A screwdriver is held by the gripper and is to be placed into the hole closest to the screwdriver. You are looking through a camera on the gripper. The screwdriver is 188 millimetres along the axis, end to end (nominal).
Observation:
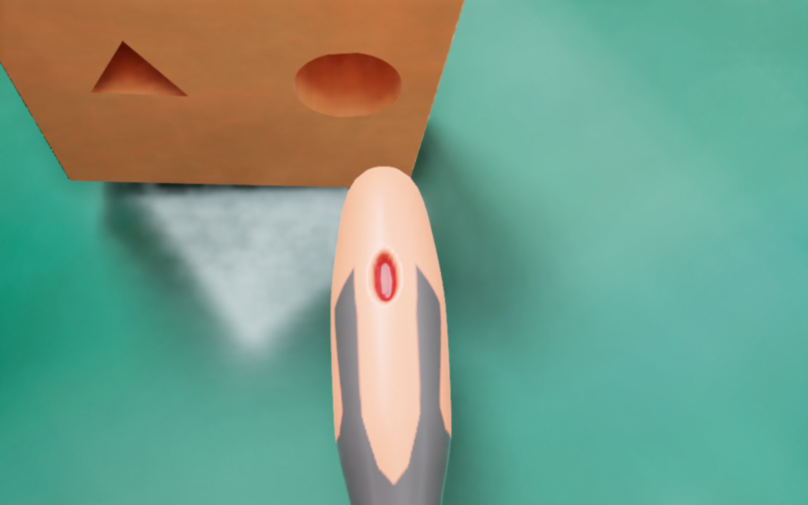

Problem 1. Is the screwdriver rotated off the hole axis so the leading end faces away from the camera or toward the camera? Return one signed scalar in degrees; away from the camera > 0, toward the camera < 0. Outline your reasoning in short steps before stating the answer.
If it were straight, the screwdriver would be seen about 61° from end-on
It's seen about 60° from end-on
Its rear end leans 61 - 60 = 1° toward the camera, so its leading end points away from the camera
So: 1
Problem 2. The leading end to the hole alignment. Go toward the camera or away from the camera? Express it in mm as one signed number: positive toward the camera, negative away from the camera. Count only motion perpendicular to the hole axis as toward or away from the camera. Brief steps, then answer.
Leading end at [382, 171], hole at [348, 87]
Gap along the axis ≈ 27.8 mm
Pushed straight in, it lands at [378, 71]
Its miss has a component of 14.5 px toward the camera
Scale that way ≈ 2.44 px/mm
Offset = 14.5 / 2.44 = 5.9 mm
So: -5.9
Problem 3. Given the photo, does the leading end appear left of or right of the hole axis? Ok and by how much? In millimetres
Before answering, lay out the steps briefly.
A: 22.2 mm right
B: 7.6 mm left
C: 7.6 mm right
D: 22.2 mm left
Leading end at [382, 171], hole at [348, 87]
Gap along the axis ≈ 27.8 mm
Pushed straight in, it lands at [378, 71]
Its miss has a component of 30.6 px right
Scale that way ≈ 4.01 px/mm
Offset = 30.6 / 4.01 = 7.6 mm
So: C
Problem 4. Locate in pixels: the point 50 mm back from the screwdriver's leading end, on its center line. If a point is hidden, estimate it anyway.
[391, 385]
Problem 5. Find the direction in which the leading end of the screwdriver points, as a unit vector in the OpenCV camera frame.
[-0.05, -0.92, 0.39]
